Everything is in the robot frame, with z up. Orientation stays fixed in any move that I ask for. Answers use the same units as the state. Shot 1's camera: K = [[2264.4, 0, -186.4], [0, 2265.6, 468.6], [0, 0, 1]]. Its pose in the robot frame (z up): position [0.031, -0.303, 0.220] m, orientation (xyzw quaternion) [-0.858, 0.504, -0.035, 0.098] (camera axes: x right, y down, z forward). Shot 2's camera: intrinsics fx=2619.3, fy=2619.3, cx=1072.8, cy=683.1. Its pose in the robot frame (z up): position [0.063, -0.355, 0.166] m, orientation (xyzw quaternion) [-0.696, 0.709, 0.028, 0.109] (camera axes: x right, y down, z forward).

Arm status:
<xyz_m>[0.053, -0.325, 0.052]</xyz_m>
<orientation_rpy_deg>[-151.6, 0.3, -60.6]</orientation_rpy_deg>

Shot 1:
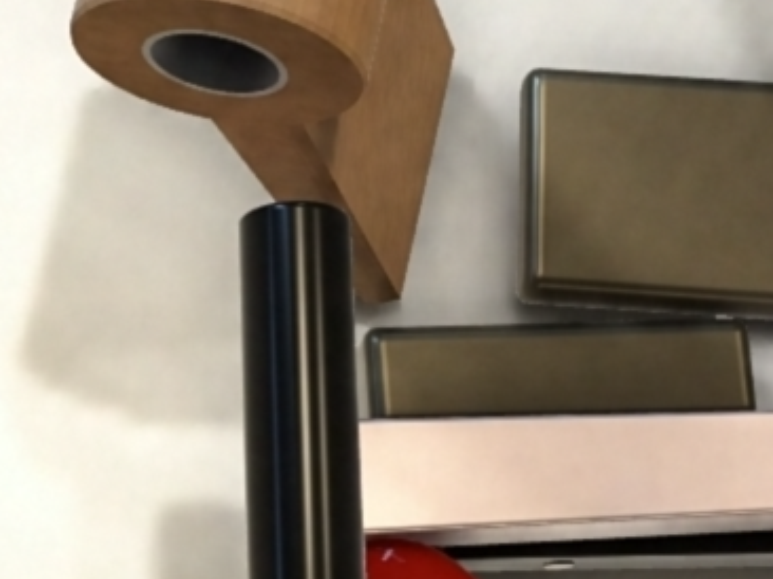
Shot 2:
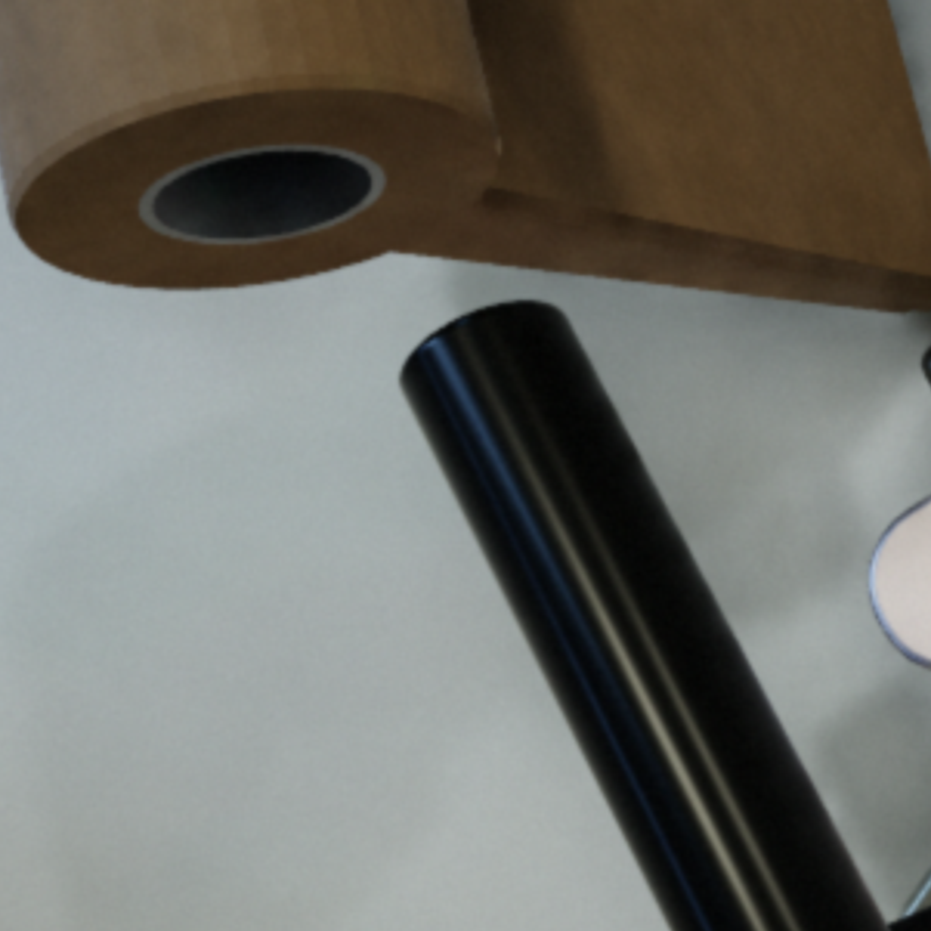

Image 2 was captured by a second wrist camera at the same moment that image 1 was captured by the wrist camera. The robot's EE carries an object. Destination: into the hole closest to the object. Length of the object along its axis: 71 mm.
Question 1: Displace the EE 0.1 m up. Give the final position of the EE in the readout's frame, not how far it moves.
[0.053, -0.325, 0.152]

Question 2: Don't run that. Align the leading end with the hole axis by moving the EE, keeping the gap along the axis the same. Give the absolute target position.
[0.051, -0.317, 0.053]
